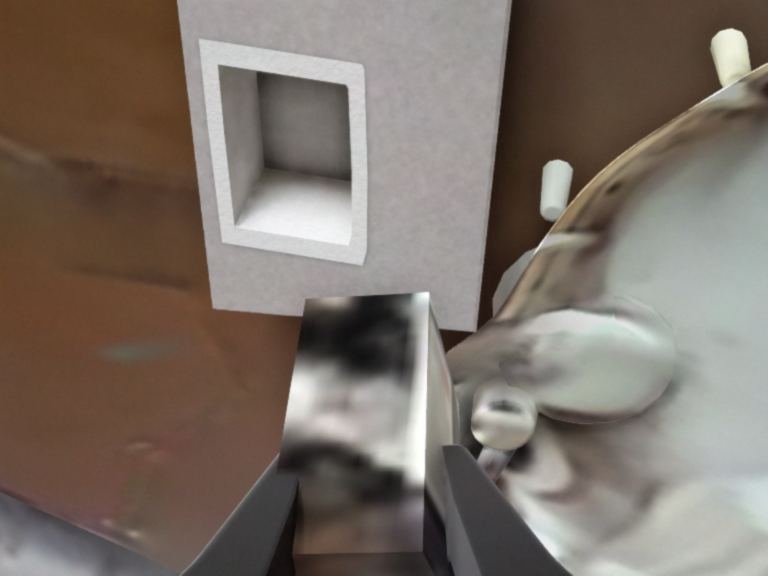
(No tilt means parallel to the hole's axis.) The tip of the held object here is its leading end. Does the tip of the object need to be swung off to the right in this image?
Yes.
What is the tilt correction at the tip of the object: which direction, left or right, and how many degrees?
Right, 7°
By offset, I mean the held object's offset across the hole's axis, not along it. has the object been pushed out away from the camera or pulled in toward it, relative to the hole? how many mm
pushed out away from the camera, 11.0 mm
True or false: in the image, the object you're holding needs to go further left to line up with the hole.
True
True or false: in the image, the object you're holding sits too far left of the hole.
False
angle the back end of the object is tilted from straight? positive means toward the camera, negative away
-9°
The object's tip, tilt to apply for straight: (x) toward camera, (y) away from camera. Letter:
y
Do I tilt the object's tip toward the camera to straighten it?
No.
